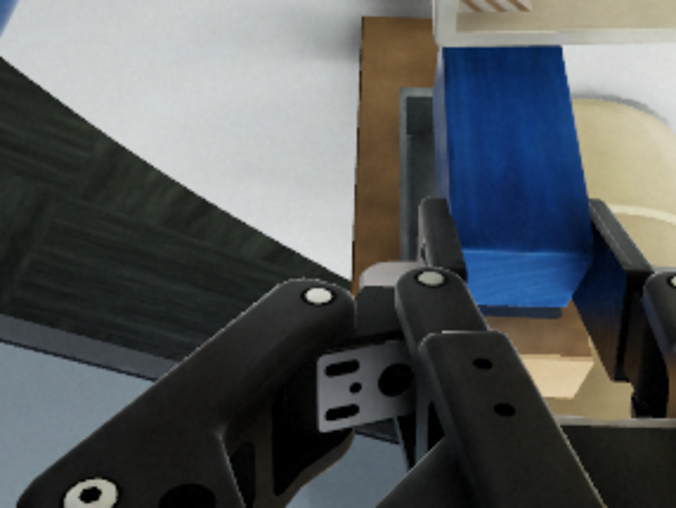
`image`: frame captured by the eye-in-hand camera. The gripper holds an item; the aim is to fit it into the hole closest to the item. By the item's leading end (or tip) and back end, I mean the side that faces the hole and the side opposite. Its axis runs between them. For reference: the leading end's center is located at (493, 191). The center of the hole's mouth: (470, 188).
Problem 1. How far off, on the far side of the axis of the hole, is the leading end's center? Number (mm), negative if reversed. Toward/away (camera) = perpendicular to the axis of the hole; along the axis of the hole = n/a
-2
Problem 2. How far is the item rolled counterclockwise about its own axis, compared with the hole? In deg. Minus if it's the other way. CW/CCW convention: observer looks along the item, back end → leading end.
0
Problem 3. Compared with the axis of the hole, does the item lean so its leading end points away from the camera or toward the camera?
Away
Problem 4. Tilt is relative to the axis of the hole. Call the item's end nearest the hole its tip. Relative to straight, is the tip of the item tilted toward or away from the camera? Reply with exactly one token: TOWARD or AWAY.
AWAY
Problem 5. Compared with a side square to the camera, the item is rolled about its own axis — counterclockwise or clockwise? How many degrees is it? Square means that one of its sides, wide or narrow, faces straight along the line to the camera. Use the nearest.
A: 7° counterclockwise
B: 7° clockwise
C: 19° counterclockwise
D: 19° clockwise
C
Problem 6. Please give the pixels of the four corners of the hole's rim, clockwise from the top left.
(405, 95), (520, 100), (552, 304), (408, 298)
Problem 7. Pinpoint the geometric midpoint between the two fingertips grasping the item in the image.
(507, 238)
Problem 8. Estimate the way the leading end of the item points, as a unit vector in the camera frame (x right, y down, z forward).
[0.02, 0.58, 0.81]
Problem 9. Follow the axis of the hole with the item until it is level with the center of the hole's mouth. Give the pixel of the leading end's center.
(490, 201)
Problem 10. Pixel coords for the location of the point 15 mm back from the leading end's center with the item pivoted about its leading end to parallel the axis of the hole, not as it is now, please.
(503, 154)
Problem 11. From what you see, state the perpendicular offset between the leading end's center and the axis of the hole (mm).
6
